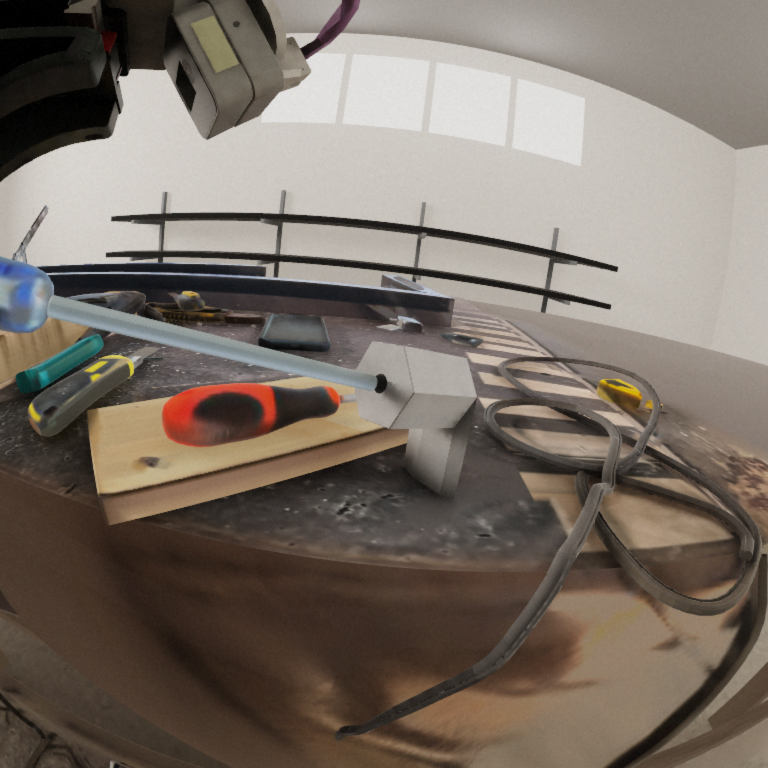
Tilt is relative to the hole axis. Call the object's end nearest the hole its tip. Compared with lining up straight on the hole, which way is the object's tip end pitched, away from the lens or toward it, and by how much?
Toward the lens, 9°
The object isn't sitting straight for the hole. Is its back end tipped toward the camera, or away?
Away
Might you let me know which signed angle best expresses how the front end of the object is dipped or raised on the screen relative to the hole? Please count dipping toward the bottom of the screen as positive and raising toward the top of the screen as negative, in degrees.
+7°
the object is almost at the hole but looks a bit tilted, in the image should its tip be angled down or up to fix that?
its tip should be angled up.
